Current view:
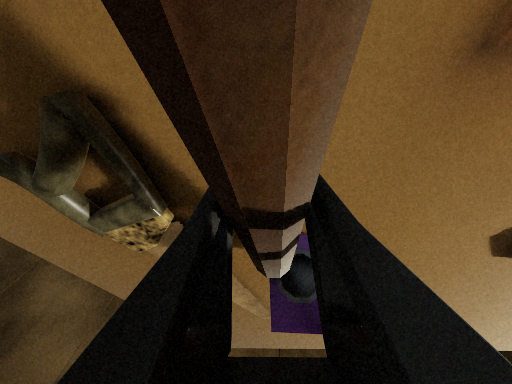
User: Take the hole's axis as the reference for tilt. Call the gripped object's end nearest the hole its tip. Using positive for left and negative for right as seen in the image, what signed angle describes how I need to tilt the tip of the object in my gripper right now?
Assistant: -3.6°
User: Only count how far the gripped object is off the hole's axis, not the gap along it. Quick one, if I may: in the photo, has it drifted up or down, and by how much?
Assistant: Up, 14 mm
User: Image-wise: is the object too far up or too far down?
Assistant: Too far up
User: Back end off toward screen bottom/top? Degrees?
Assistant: Toward screen top, 7.4°
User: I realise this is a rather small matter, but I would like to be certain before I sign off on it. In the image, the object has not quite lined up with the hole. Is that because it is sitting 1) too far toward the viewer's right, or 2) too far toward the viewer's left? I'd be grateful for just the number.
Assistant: 2
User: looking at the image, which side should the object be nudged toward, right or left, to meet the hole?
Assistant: right
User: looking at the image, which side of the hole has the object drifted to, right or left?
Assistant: left
